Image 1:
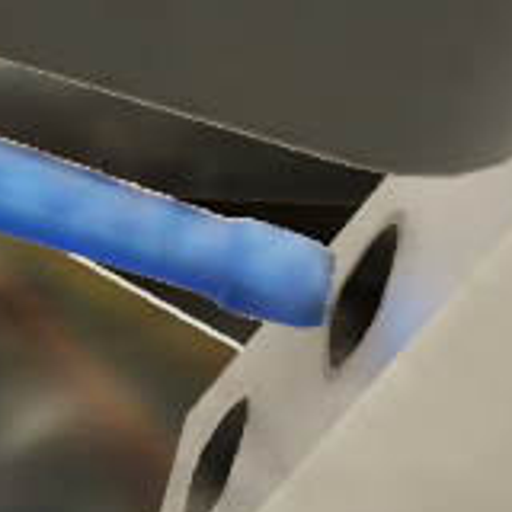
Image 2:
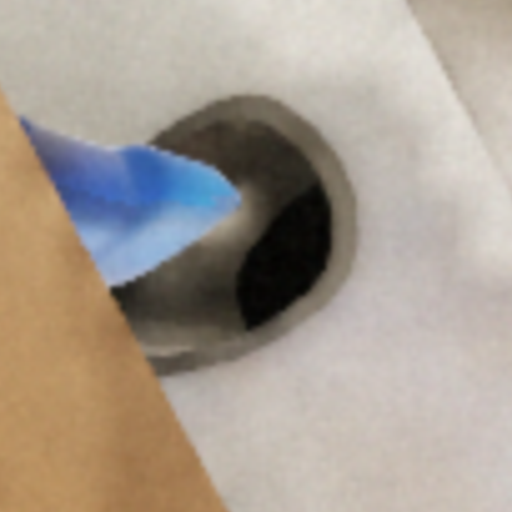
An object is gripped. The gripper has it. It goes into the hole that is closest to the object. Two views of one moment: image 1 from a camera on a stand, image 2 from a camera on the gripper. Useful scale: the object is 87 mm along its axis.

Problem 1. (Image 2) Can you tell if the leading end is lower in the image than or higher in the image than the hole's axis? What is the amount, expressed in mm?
0.1 mm higher
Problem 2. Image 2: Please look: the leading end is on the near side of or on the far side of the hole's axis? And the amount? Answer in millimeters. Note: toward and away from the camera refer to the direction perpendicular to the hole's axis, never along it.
0.5 mm to the far side
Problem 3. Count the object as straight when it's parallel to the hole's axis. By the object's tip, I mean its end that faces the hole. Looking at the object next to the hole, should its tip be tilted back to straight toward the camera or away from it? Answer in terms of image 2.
Its tip should be tilted back away from the camera.
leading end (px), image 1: (335, 292)
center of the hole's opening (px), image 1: (360, 298)
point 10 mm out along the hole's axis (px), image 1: (243, 235)
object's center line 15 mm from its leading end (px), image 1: (143, 234)
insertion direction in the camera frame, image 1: [0.85, 0.45, 0.28]
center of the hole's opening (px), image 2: (203, 240)
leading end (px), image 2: (181, 233)
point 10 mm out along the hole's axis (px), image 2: (127, 224)
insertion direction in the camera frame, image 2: [0.44, 0.20, 0.88]
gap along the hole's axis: 1.9 mm
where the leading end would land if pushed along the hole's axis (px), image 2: (195, 235)
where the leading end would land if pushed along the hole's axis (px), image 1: (357, 304)
